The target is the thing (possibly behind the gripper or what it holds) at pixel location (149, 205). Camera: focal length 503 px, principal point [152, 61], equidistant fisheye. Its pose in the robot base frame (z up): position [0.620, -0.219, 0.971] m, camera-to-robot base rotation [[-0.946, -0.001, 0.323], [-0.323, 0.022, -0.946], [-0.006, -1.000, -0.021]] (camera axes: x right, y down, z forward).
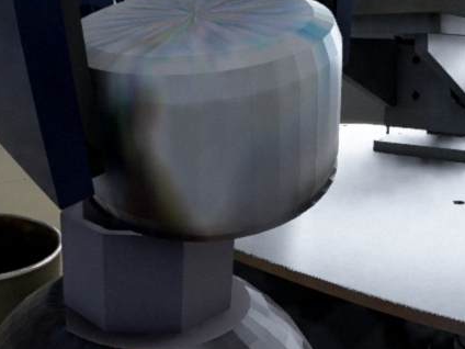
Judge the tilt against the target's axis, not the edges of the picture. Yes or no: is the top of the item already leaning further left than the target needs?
yes
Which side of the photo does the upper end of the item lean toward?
The left.
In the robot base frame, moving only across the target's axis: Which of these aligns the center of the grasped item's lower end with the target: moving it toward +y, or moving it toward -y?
-y
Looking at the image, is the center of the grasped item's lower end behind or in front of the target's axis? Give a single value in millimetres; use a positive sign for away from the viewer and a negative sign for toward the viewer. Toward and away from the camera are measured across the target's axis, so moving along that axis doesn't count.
-10.9
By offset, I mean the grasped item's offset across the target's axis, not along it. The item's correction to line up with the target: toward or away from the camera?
Away
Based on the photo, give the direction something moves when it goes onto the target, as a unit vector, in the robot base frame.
[0.00, 0.00, -1.00]
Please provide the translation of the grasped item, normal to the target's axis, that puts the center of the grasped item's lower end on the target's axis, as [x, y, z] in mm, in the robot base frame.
[10.7, -8.2, 0.0]
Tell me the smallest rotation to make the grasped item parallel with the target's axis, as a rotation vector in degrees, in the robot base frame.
[20, 0, 0]
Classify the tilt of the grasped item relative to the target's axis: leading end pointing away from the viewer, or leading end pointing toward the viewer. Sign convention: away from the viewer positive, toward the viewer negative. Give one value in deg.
20
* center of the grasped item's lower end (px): [208, 156]
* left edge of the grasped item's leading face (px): [82, 165]
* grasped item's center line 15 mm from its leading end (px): [199, 42]
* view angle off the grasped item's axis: 58 degrees
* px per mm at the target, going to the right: 6.7
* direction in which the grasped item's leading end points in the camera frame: [0.12, 0.93, 0.35]
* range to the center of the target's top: 7.6 cm
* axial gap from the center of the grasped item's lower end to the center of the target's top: 9.8 mm
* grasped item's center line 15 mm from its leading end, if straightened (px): [208, 35]
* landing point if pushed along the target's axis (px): [207, 230]
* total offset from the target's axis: 13.5 mm
